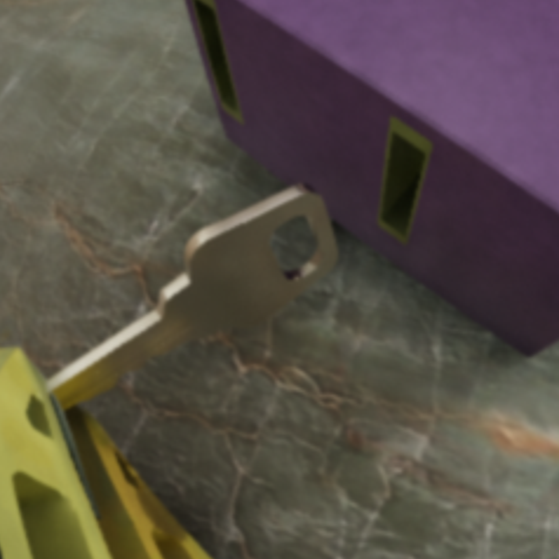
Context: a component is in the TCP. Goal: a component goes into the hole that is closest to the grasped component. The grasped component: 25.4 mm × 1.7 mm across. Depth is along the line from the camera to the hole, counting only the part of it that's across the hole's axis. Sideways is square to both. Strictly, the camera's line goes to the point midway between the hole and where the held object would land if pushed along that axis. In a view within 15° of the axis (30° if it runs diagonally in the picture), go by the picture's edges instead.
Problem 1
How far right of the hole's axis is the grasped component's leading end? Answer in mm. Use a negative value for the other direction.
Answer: -4.6
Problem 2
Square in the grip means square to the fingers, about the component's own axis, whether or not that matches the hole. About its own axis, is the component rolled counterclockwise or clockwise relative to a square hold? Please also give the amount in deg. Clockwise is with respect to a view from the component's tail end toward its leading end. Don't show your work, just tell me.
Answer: Clockwise, 9°
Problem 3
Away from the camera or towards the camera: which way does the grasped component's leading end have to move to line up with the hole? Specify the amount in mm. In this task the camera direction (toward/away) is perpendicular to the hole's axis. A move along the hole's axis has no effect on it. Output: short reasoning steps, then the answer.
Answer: Leading end at (329, 224), hole at (399, 191)
Gap along the axis ≈ 12.5 mm
Pushed straight in, it lands at (385, 160)
Its miss has a component of 13.7 px towards the camera
Scale that way ≈ 2.79 px/mm
Offset = 13.7 / 2.79 = 4.9 mm
=> Away, 4.9 mm
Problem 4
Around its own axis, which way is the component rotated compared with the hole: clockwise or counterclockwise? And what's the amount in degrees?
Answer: Counterclockwise, 11°
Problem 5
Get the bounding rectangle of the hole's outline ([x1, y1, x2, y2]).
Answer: [380, 130, 426, 237]
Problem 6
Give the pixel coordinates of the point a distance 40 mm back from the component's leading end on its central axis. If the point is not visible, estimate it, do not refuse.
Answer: (82, 380)
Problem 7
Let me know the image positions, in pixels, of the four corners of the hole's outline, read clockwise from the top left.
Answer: (392, 130), (426, 153), (405, 237), (380, 219)
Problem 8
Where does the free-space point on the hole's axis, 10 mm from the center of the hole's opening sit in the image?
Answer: (358, 240)
